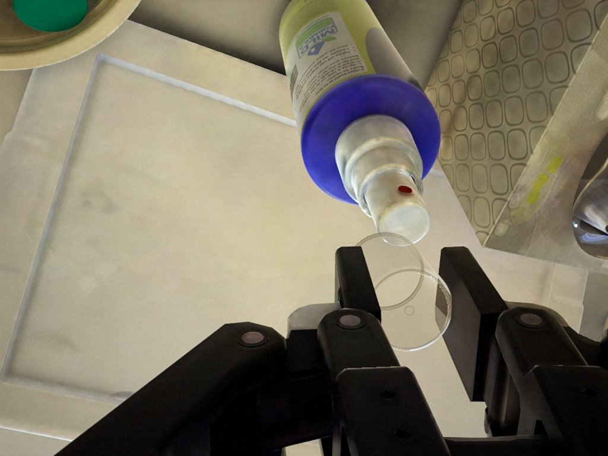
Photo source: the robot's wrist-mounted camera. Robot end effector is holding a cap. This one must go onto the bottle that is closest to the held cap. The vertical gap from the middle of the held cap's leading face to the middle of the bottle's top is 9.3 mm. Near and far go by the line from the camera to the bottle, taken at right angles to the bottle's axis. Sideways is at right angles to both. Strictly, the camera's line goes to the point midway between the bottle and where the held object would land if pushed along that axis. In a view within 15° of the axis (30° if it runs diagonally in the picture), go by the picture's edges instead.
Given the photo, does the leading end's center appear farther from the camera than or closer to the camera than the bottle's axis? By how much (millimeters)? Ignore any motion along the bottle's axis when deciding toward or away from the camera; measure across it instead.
6 mm farther
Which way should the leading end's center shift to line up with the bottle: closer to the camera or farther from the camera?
closer
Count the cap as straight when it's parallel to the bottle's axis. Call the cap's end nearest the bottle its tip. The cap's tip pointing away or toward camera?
away
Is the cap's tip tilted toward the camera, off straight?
No.
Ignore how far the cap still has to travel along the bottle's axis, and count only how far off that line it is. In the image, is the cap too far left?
Yes
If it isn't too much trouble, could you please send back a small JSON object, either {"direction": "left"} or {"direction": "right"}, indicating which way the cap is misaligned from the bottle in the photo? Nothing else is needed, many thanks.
{"direction": "left"}
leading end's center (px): x=384, y=271
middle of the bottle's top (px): x=404, y=225
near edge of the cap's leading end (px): x=369, y=235
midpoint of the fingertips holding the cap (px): x=398, y=277
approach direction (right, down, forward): [-0.09, -0.54, 0.83]
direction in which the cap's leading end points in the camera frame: [-0.04, -0.19, 0.98]
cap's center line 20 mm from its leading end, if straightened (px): x=399, y=316
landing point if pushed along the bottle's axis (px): x=378, y=253
